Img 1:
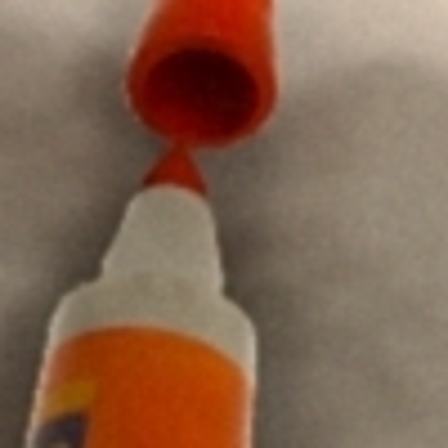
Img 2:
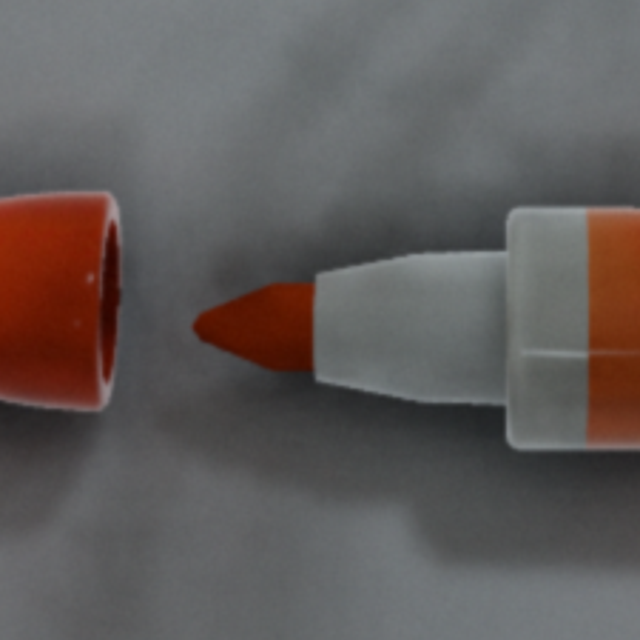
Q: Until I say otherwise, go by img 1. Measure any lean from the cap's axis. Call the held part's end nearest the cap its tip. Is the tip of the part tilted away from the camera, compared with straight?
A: Yes
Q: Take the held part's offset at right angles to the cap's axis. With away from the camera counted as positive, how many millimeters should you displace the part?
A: -2 mm
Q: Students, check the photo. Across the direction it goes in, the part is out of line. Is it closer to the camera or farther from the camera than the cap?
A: Farther
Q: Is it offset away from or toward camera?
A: Away
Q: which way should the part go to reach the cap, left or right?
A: right
